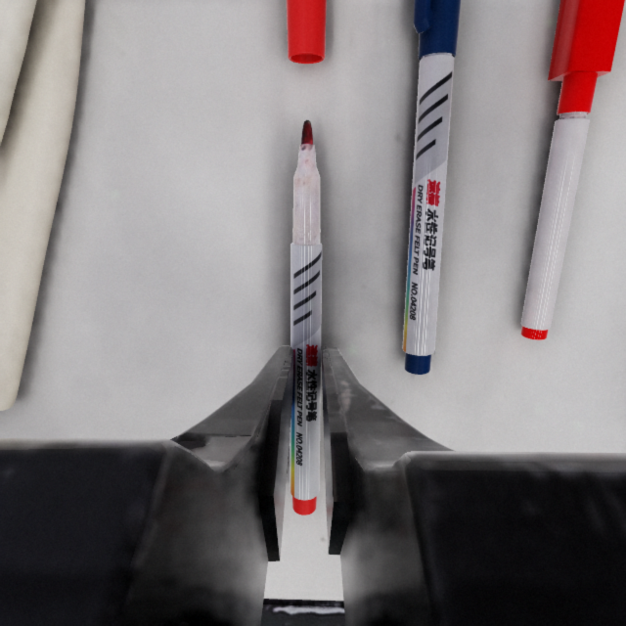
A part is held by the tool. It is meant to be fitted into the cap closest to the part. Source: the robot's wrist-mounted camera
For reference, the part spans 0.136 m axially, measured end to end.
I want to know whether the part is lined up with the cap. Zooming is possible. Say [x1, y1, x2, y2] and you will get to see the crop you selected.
[190, 10, 410, 230]
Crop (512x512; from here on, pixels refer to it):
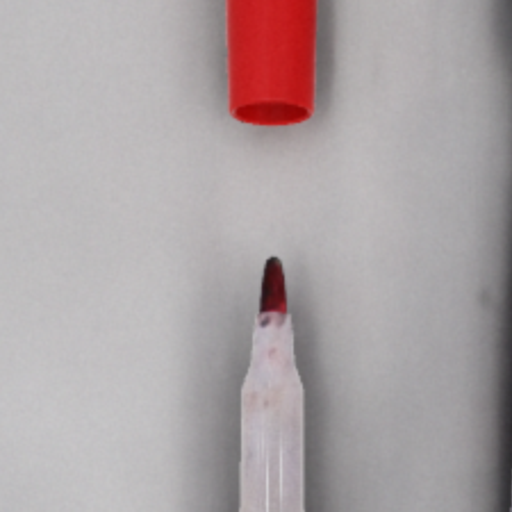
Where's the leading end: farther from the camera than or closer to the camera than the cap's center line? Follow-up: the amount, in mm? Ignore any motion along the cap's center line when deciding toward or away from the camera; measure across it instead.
4.3 mm closer
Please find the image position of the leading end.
[273, 256]
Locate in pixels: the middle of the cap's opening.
[271, 114]
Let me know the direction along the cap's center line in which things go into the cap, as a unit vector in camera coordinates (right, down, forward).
[0.00, -0.96, -0.29]
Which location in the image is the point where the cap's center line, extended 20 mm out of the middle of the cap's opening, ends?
[271, 285]
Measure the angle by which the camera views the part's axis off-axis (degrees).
81
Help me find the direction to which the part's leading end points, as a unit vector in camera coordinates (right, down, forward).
[0.01, -0.96, -0.26]
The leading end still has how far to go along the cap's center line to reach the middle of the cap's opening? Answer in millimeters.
17.1 mm
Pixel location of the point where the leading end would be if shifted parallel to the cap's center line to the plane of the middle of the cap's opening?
[273, 104]
